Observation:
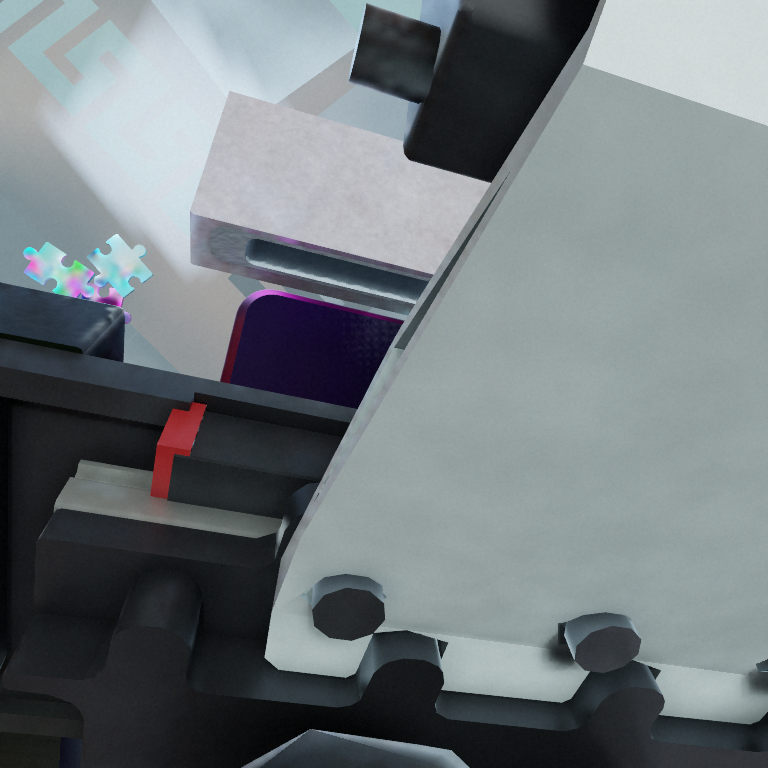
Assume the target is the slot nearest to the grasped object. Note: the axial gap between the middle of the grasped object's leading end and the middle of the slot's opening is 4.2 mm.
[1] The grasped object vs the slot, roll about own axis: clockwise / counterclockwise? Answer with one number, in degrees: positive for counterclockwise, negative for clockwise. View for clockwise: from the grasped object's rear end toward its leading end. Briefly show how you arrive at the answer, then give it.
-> Across its leading end, its midline runs from (262,289) to (468,339)
Matched to the slot, that would run from (262,290) to (469,339)
So it's rolled about 0°
So: 0

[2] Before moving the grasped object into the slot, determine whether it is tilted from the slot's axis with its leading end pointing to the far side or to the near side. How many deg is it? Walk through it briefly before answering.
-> If it were straight, the grasped object would be seen about 55° from end-on
It's seen about 62° from end-on
Its rear end leans 62 - 55 = 7° to the far side, so its leading end points to the near side
So: 7° to the near side

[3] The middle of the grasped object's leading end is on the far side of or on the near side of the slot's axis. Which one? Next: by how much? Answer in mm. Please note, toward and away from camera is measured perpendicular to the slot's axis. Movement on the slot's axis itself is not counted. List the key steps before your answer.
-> Leading end at (368,315), slot at (380,282)
Gap along the axis ≈ 4.2 mm
Pushed straight in, it lands at (370,304)
Its miss has a component of 23.1 px to the far side
Scale that way ≈ 1.86 px/mm
Offset = 23.1 / 1.86 = 12.4 mm
So: 12.4 mm to the far side

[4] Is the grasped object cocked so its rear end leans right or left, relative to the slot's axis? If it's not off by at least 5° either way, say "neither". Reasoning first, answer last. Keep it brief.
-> Leading end at (368,315)
20 mm back along its center line: (360,370)
If it were straight, that would be at (362,367)
The difference has a component of 1.5 px left
At about 3.17 px/mm, that's 1.5 / 3.17 = 0.5 mm
Its rear end leans asin(0.5 / 20) = 1° that way, so its leading end points right
So: neither
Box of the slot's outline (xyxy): [246, 240, 509, 320]
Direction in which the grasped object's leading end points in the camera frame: [0.13, -0.92, 0.37]
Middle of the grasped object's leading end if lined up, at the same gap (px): (379,293)
